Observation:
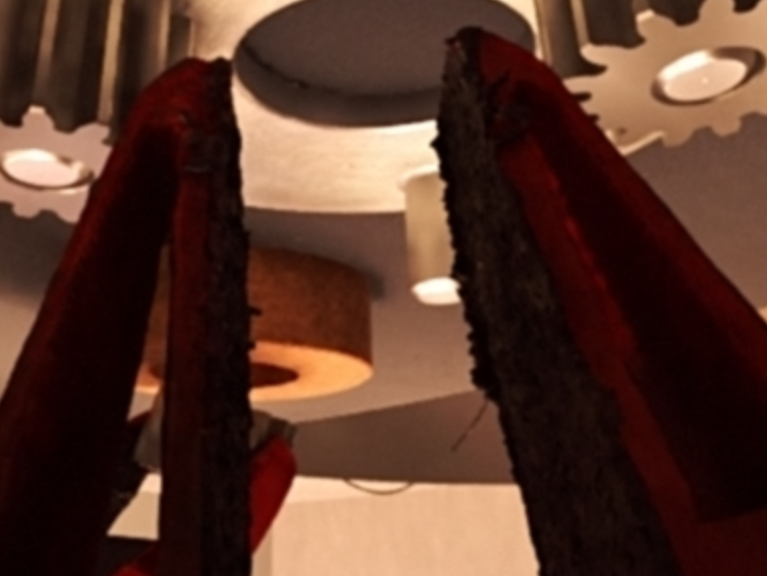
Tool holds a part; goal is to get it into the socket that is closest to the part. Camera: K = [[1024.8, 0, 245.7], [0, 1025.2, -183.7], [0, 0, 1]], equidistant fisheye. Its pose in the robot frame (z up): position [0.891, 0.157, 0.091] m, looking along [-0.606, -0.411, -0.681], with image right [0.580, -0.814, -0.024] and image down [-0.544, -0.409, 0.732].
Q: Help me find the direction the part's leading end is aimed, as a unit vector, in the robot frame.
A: [0.21, -0.21, -0.96]
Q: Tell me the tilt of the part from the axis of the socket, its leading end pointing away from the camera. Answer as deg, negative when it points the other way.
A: -3
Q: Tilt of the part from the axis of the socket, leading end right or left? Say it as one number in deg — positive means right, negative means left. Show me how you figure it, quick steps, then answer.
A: Leading end at (228, 407)
10 mm back along its center line: (217, 438)
If it were straight, that would be at (227, 439)
The difference has a component of 10.0 px left
At about 3.48 px/mm, that's 10.0 / 3.48 = 2.9 mm
Its rear end leans asin(2.9 / 10) = 17° that way, so its leading end points right
Answer: 17
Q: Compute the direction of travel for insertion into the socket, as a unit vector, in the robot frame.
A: [0.00, 0.00, -1.00]
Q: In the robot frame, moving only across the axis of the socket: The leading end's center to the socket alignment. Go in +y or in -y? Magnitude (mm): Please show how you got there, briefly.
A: Move right ≈ -1.8 mm, along [0.56, -0.83, 0.00]
Move away from the camera ≈ -1.6 mm, along [-0.83, -0.56, 0.00]
y: -1.8 × -0.83 + -1.6 × -0.56 = 2.4 mm
Answer: +y, 2.4 mm
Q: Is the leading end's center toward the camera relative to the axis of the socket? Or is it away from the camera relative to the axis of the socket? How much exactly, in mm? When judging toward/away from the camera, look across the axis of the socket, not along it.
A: Unclear from this view: probably between 2.0 mm toward and 12.0 mm away. I'd look again from closer, or from another side.
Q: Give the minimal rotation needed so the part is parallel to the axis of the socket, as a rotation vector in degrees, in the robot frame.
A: [12, 12, 0]
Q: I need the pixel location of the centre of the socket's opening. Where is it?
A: (223, 375)
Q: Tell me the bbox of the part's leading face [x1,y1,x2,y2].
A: [160, 383, 298, 429]
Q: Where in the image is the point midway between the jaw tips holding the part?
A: (234, 435)
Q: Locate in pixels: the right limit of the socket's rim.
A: (300, 377)
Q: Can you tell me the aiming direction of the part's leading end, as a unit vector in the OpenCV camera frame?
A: [0.31, -0.73, 0.61]
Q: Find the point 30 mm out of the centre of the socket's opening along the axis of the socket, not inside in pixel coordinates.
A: (220, 472)
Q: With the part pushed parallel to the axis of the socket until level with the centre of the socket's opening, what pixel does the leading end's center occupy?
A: (229, 376)
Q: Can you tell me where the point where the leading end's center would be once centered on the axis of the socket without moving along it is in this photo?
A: (222, 406)
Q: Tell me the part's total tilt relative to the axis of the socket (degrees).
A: 17°
